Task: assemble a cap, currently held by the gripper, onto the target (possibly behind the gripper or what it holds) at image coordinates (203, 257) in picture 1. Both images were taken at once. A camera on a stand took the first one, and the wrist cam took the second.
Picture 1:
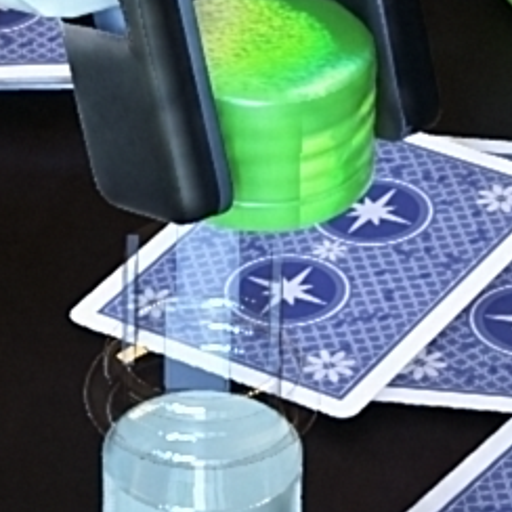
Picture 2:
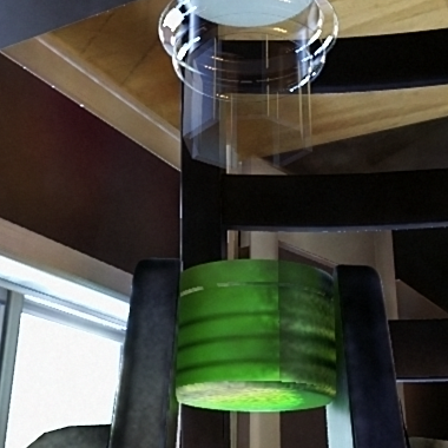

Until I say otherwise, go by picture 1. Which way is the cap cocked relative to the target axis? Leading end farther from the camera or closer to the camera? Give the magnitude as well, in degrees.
1° closer

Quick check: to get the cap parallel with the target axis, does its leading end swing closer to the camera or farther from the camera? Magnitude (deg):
1° farther

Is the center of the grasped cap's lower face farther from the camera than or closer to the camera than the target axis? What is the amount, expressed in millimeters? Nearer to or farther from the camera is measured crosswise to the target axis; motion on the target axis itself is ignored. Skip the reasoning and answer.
9 mm closer

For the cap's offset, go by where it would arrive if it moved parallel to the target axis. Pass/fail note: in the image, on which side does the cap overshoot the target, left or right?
Right

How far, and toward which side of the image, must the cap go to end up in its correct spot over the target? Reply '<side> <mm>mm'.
left 7mm
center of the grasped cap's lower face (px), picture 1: [263, 169]
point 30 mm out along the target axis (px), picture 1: [205, 47]
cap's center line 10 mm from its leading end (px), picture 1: [263, 96]
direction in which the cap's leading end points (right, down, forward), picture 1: [0.02, 0.76, 0.65]
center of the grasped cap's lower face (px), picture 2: [253, 284]
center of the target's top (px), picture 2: [248, 144]
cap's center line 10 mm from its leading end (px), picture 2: [253, 348]
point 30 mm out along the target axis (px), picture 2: [249, 339]
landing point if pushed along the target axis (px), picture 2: [252, 173]
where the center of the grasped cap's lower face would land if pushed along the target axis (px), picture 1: [260, 301]
